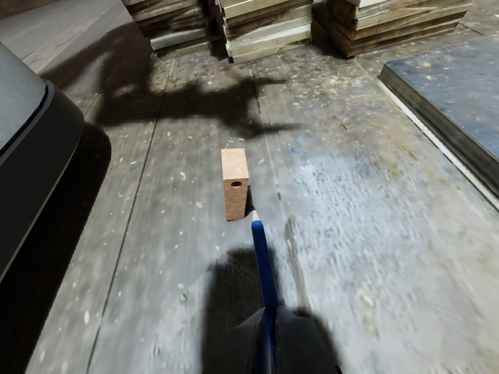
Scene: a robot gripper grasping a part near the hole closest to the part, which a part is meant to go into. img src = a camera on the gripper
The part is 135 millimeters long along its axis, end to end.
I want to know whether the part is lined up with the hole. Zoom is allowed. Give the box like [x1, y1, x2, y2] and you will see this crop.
[180, 130, 310, 260]
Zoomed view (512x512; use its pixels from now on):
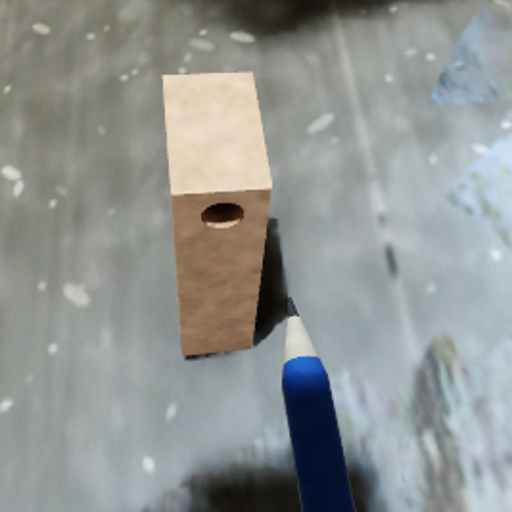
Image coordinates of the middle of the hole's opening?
(222, 215)
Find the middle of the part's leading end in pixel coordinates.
(289, 297)
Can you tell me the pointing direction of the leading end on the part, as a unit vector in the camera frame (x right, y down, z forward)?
[-0.15, -0.82, 0.55]
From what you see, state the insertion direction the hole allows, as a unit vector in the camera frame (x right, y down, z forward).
[-0.14, -0.82, 0.55]
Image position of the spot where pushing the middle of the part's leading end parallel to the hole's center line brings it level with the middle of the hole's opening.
(270, 185)
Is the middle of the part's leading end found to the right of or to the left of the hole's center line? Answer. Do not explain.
right
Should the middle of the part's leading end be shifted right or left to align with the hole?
left
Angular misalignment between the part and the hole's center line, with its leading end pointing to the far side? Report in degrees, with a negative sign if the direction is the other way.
-1
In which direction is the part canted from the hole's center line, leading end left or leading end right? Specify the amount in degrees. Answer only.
left, 1°
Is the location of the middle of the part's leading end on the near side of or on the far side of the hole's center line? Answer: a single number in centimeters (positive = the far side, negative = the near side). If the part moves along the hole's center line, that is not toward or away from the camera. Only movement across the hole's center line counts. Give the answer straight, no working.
-0.76
